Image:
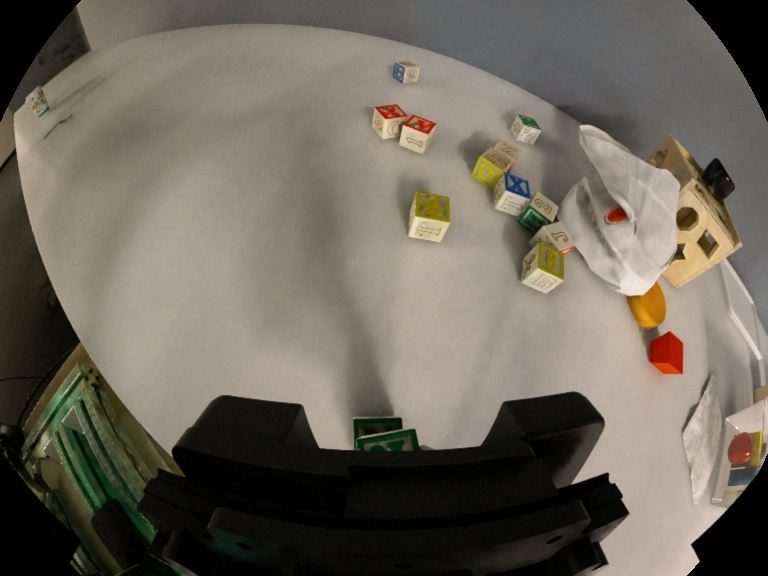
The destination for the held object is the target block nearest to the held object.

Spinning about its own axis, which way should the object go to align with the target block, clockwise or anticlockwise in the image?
It should go clockwise.

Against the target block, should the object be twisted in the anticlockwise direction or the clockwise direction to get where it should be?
clockwise

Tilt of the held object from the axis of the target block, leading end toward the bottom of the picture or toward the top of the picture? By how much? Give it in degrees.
Can't tell exactly from this view: somewhere between 26° up and 7° down. A closer look or another angle would help.

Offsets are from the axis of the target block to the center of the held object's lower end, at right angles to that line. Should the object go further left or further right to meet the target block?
left

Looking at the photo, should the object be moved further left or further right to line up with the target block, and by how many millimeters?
Further left, 6.6 mm

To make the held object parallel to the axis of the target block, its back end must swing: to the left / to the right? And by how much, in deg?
Unclear from this view: somewhere between 12° left and 21° right. A closer look or another angle would help.

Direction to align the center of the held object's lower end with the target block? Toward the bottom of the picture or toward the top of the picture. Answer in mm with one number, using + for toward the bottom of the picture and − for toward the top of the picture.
-8.4

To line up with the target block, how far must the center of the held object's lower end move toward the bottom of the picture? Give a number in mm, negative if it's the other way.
-8.4
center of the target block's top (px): x=378, y=441
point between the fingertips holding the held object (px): x=390, y=451
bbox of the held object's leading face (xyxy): [360, 427, 421, 483]
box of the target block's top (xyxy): [352, 416, 404, 466]
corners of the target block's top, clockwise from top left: x=352, y=418, x=402, y=416, x=404, y=464, x=354, y=466
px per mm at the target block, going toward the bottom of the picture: 1.6
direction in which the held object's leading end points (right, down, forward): [0.01, 0.45, 0.89]
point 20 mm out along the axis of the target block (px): x=382, y=446
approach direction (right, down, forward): [-0.11, 0.41, 0.91]

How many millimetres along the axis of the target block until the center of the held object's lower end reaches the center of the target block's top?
Hard to tell when looking along the axis: roughly 0 to 9 mm. A side view would settle it.
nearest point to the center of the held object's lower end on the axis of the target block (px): x=379, y=442
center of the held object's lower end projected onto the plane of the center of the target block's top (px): x=389, y=455
